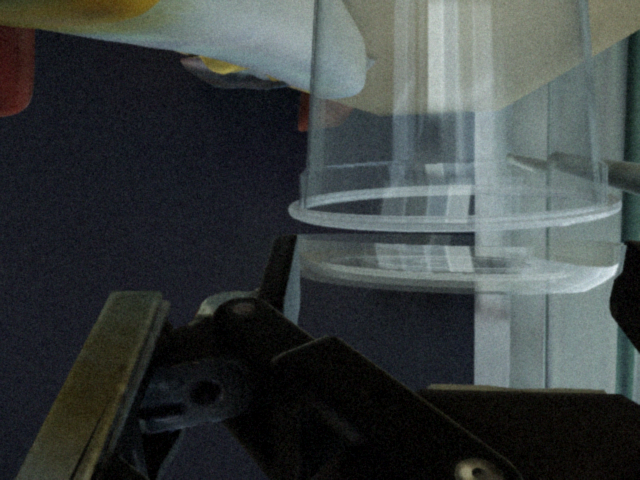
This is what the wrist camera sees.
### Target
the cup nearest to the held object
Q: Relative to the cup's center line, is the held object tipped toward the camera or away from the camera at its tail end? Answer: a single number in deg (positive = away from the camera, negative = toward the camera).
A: -8
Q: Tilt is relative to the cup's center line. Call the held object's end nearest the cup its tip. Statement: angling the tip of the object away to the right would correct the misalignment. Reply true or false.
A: false
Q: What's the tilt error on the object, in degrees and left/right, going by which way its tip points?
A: 2° right
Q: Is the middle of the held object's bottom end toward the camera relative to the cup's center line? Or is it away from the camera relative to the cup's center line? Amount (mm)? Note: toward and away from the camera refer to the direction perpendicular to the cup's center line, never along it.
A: Hard to tell from this view: probably between 3 mm toward and 9 mm away. A closer look or another angle would help.
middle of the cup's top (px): [445, 209]
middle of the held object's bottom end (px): [445, 238]
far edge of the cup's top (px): [445, 195]
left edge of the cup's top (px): [293, 211]
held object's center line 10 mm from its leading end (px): [444, 272]
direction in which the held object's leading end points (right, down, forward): [0.02, -1.00, -0.04]
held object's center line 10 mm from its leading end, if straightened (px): [445, 271]
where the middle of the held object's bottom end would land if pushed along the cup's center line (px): [445, 209]
